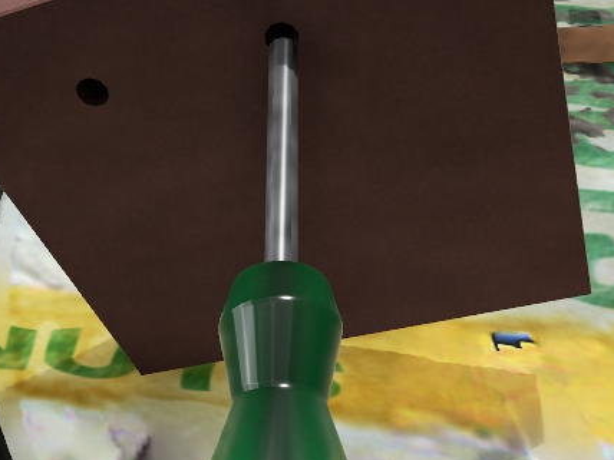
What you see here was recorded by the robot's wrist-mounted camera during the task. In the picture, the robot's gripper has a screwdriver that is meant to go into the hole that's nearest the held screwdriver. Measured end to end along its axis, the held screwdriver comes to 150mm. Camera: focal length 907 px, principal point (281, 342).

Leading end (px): (283, 46)

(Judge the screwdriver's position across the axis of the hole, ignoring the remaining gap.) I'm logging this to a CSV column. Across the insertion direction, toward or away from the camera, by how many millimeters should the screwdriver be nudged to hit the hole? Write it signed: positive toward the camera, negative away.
0.8

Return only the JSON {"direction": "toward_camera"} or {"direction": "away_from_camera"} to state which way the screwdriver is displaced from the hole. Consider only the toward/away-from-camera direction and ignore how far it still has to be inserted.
{"direction": "away_from_camera"}
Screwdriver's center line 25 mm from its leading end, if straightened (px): (275, 135)
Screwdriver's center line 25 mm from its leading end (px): (282, 158)
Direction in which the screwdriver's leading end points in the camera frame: [0.01, -0.88, 0.48]
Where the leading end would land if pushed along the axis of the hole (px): (283, 42)
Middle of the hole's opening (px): (281, 38)

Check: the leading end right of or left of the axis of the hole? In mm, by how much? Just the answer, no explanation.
0.4 mm right

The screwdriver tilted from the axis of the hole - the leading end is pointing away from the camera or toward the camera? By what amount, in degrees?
10.8° toward

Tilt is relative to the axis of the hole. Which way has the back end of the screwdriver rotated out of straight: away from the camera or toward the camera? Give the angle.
Away from the camera, 10.8°

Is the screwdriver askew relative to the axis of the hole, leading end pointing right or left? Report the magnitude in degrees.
3.3° left
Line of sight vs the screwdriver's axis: 43.2°
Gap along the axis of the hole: 1.3 mm
